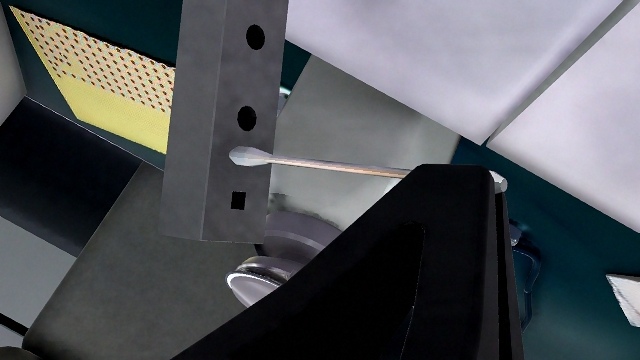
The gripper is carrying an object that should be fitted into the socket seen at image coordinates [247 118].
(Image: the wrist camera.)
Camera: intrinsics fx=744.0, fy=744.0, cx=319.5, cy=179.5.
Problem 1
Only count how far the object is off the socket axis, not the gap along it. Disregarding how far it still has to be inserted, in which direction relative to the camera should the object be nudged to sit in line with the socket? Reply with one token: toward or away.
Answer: away
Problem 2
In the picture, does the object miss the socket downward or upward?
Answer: It misses downward in the picture.
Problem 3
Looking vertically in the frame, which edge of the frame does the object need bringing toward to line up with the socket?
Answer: The top edge
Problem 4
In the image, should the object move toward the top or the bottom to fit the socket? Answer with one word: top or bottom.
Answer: top
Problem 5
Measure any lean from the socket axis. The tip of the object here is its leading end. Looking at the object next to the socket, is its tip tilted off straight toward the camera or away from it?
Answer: Its tip is tilted off away from the camera.
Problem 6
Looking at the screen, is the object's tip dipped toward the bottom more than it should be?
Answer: No
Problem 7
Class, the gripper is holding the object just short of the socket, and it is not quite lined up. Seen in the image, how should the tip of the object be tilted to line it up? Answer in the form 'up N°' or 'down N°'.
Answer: down 3°
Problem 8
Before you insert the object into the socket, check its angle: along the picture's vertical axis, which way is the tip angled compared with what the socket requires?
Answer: Up
